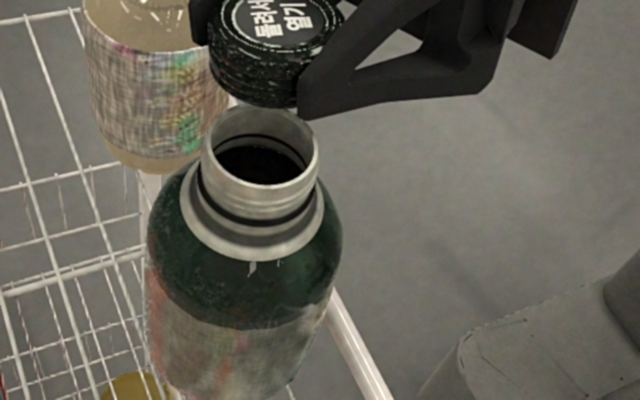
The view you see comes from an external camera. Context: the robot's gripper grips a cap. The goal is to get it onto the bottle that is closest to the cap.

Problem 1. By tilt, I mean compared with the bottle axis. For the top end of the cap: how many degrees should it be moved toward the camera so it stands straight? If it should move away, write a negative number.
+4.5°
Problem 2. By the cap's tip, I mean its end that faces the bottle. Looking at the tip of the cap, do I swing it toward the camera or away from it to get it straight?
Away
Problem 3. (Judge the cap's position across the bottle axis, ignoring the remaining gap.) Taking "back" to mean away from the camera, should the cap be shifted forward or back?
forward
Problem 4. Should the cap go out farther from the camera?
No
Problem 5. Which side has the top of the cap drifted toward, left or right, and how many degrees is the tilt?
Left, 5.8°
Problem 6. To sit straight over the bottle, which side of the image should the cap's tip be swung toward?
Left
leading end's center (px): (276, 65)
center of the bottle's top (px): (263, 143)
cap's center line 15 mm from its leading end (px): (279, 21)
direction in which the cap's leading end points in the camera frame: [-0.09, 0.66, 0.74]
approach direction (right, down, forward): [-0.19, 0.58, 0.79]
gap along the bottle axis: 12.2 mm
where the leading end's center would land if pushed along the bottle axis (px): (270, 95)
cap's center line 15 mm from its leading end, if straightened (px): (284, 24)
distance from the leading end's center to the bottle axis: 18.9 mm
